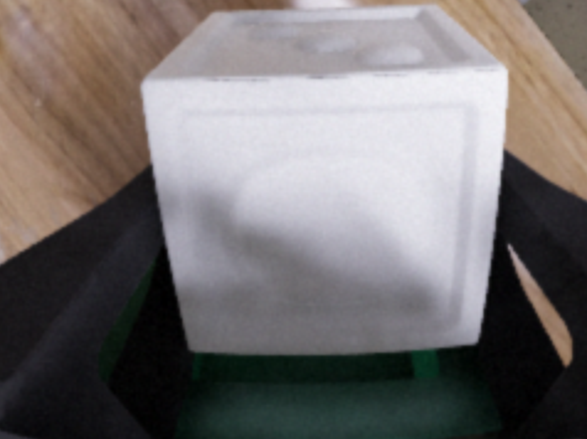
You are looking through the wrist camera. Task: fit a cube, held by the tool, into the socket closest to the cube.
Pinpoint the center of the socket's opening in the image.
(298, 282)
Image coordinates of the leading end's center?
(332, 271)
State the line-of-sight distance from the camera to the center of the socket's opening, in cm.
12.7 cm
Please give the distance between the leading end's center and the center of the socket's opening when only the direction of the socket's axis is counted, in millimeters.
3.8 mm
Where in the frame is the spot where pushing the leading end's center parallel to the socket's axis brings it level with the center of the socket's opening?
(332, 282)
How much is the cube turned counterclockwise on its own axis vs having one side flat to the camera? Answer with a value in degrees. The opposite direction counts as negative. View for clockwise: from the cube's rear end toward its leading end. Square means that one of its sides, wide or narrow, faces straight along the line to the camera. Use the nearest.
-1
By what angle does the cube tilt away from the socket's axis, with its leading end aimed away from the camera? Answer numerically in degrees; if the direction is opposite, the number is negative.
-8
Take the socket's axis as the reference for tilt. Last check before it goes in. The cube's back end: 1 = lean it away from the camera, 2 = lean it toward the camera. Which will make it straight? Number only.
2
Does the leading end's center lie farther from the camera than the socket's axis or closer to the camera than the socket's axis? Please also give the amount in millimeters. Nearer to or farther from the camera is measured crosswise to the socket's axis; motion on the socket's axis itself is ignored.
closer, 0.7 mm
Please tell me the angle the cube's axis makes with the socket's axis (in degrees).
8°
